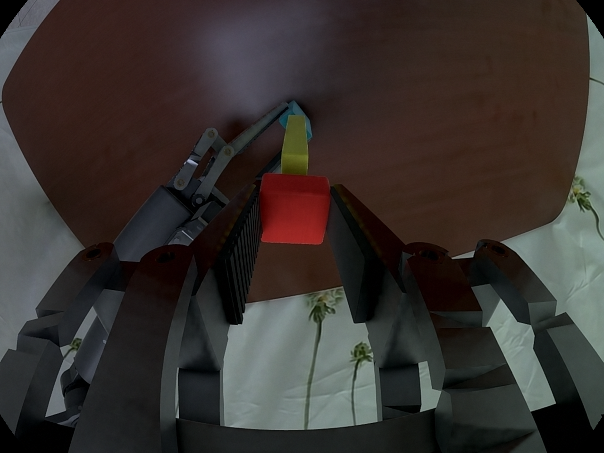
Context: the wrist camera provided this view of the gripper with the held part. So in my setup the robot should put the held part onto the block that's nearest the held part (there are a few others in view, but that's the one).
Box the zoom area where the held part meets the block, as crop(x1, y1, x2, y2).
crop(230, 140, 370, 280)
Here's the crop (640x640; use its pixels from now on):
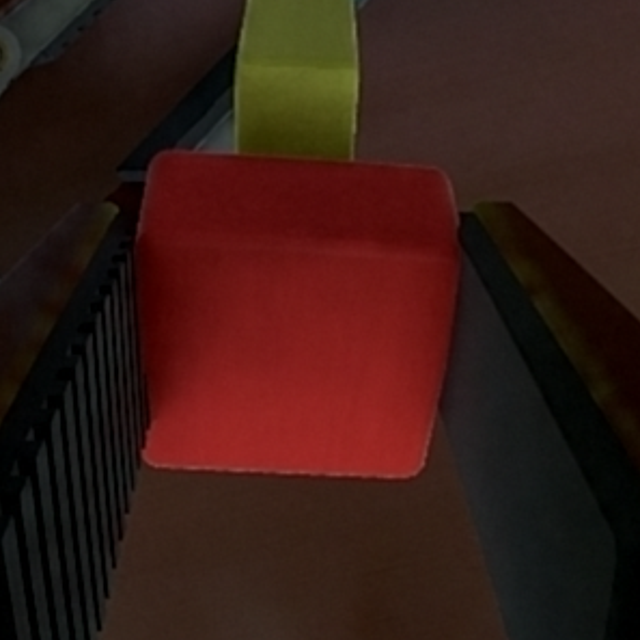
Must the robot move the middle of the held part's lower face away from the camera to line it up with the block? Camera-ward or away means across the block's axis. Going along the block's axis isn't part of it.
No
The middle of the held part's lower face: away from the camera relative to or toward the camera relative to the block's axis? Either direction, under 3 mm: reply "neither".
Away
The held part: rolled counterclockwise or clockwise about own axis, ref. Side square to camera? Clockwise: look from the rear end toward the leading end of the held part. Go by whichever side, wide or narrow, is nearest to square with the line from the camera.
Clockwise
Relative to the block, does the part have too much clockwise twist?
Yes.
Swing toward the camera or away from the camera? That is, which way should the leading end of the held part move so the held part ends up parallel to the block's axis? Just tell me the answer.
Away
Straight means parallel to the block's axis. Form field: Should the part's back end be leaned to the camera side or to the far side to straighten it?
The back end should be leaned 4.7° to the camera side.
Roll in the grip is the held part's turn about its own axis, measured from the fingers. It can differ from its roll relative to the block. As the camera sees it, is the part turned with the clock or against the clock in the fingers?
with
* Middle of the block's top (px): (292, 181)
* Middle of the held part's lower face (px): (290, 274)
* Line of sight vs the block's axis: 27.6 deg
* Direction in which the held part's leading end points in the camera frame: [-0.03, -0.69, 0.73]
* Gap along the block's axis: 12.6 mm
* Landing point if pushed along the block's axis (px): (291, 215)
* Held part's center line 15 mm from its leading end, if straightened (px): (289, 359)
